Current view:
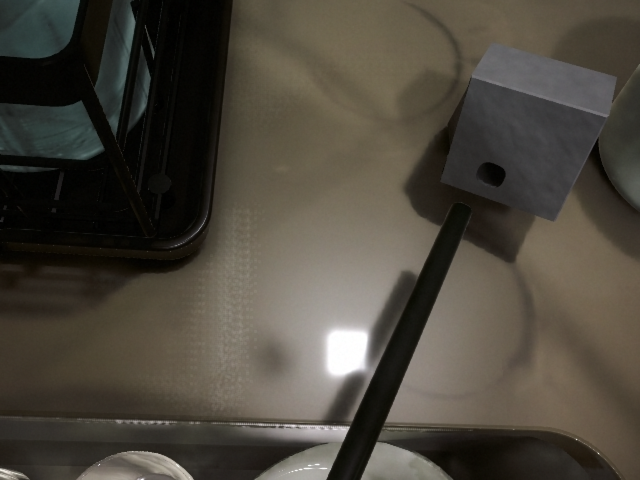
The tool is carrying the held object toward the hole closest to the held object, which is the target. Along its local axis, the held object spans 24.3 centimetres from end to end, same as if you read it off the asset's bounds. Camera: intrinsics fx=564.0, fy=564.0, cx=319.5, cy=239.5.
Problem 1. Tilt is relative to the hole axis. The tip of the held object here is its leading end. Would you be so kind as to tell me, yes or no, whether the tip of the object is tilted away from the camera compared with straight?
No

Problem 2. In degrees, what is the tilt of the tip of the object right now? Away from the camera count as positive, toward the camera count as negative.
-3°

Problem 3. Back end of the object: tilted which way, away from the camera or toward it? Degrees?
Away from the camera, 3°

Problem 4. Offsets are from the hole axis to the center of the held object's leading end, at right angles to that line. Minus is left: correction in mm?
4 mm

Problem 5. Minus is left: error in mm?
-4 mm
